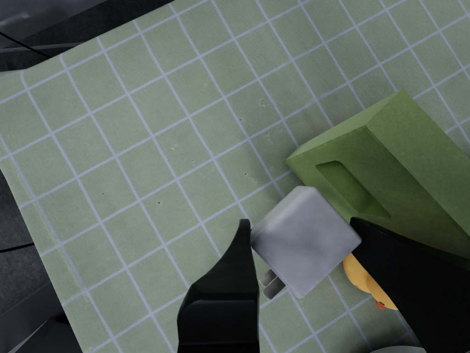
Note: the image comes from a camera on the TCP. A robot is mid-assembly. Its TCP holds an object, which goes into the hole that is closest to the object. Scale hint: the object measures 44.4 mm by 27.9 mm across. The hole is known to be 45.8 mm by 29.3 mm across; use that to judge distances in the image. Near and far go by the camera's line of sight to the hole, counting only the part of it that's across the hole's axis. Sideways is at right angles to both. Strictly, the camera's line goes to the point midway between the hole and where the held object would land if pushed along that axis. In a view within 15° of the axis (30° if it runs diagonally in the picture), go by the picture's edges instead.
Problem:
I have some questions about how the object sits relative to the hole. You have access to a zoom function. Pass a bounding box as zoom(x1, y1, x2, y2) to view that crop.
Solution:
zoom(220, 60, 470, 310)
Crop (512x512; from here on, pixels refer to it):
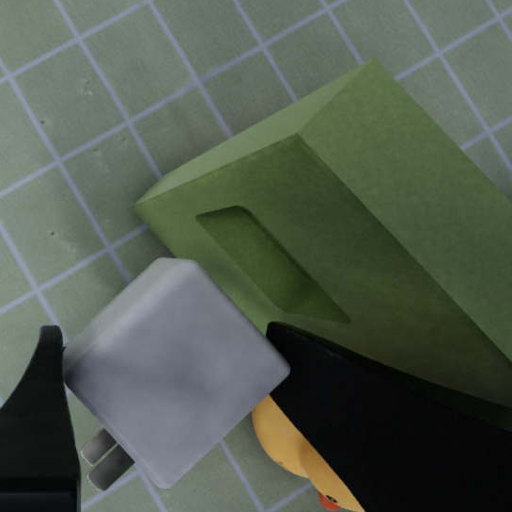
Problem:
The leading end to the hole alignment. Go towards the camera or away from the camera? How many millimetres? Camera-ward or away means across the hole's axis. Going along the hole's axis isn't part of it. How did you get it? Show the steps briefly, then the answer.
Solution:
Leading end at [222, 304], hole at [264, 264]
Gap along the axis ≈ 17.4 mm
Pushed straight in, it lands at [260, 267]
Its miss has a component of 5.5 px away from the camera
Scale that way ≈ 1.35 px/mm
Offset = 5.5 / 1.35 = 4.1 mm
So: towards, 4.1 mm
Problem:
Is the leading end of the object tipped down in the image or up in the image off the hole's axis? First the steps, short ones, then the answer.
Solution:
Leading end at [222, 304]
50 mm back along its center line: [108, 411]
If it were straight, that would be at [111, 415]
The difference has a component of 4.7 px up in the image
At about 3.55 px/mm, that's 4.7 / 3.55 = 1.3 mm
Its rear end leans asin(1.3 / 50) = 1° that way, so its leading end points down in the image
So: down
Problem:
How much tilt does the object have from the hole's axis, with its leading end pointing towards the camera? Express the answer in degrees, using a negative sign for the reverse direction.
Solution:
2
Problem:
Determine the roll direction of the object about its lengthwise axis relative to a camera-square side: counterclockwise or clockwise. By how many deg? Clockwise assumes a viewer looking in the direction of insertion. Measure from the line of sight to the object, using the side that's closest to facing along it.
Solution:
clockwise, 25°
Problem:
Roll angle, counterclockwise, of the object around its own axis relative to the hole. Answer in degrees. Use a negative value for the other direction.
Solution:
0
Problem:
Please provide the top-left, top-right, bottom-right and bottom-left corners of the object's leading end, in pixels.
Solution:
[162, 254], [196, 256], [298, 367], [243, 343]
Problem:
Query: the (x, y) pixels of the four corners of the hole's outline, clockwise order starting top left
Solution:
[192, 215], [243, 203], [357, 326], [280, 311]
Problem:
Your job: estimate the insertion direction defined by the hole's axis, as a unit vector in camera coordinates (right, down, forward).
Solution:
[0.73, -0.68, 0.07]
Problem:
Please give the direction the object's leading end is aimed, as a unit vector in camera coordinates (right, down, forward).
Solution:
[0.74, -0.67, 0.03]
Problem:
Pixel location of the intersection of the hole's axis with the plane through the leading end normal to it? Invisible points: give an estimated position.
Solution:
[225, 302]
